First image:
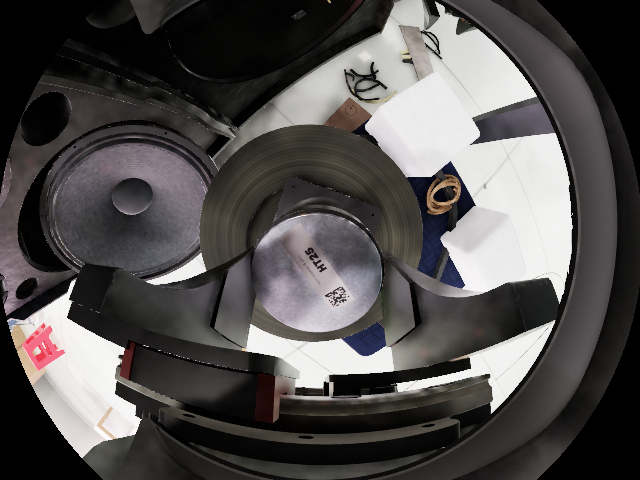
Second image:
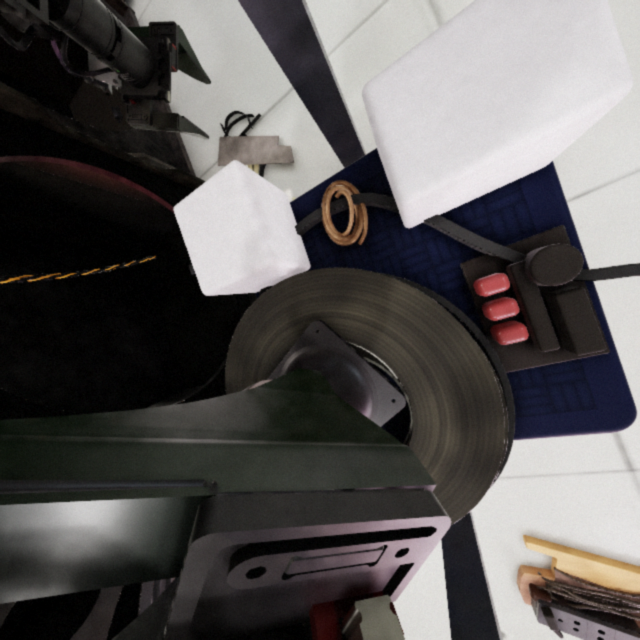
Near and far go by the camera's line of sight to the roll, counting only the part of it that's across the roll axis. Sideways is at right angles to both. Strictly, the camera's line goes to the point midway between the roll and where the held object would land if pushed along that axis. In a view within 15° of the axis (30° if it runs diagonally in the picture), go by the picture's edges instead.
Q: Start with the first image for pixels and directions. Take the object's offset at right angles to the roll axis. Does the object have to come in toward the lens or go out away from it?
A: out
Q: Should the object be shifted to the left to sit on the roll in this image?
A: Yes
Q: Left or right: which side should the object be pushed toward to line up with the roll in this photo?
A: left
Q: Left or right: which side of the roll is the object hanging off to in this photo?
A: right
